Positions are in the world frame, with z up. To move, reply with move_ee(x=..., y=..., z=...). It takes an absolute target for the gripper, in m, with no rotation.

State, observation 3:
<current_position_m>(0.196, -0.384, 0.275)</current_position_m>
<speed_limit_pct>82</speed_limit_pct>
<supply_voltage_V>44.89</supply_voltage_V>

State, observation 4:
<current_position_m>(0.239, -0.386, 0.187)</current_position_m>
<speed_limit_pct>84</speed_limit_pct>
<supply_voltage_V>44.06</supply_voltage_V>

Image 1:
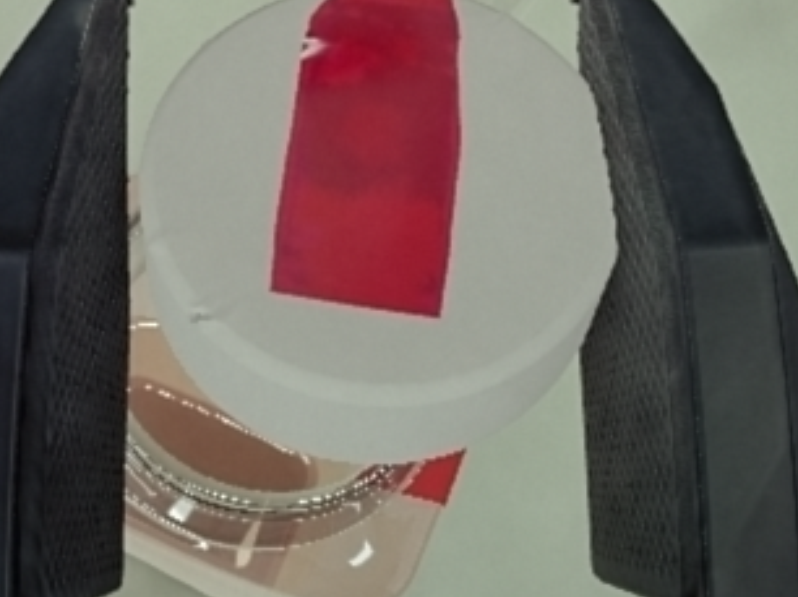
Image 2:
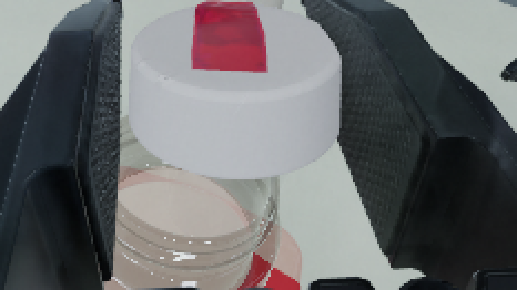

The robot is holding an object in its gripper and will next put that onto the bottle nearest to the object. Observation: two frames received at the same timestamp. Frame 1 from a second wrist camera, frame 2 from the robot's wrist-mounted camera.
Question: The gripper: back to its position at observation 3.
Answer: move_ee(x=0.196, y=-0.384, z=0.275)
